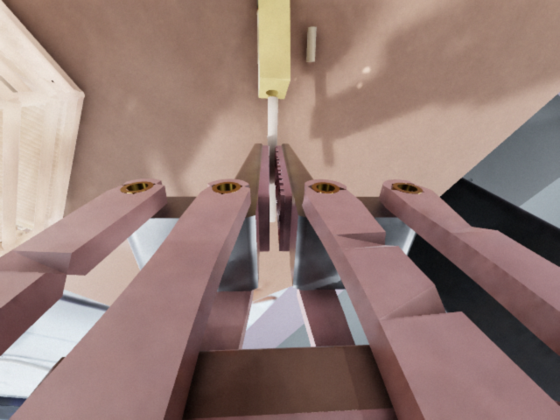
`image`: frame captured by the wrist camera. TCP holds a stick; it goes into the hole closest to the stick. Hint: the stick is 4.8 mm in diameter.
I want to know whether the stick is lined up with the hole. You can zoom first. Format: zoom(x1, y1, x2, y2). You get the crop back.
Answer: zoom(210, 80, 310, 180)
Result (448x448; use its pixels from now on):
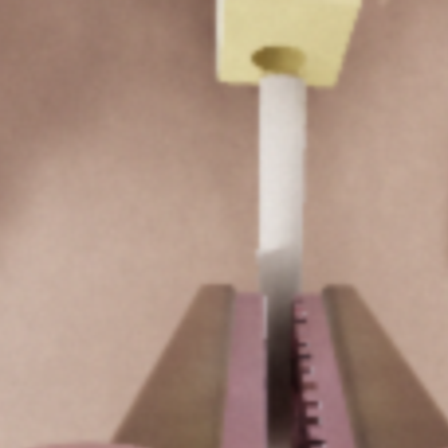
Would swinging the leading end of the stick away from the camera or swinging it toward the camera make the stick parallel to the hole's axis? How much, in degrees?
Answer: away, 13°
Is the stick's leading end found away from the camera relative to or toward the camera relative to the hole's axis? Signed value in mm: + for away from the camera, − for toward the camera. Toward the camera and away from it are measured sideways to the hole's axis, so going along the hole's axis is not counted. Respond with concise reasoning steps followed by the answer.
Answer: Leading end at (282, 80), hole at (279, 59)
Gap along the axis ≈ 0.9 mm
Pushed straight in, it lands at (282, 72)
Its miss has a component of 12.9 px away from the camera
Scale that way ≈ 4.54 px/mm
Offset = 12.9 / 4.54 = 2.8 mm
Final answer: +2.8
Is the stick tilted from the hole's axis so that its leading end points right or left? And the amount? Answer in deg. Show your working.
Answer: Leading end at (282, 80)
30 mm back along its center line: (278, 367)
If it were straight, that would be at (286, 364)
The difference has a component of 7.9 px left
At about 8.99 px/mm, that's 7.9 / 8.99 = 0.9 mm
Its back end leans asin(0.9 / 30) = 2° that way, so its leading end points right
Final answer: right, 2°
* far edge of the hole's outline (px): (279, 72)
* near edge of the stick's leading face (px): (282, 75)
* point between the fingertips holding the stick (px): (278, 383)
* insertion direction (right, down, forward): [-0.01, -1.00, -0.06]
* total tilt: 13°
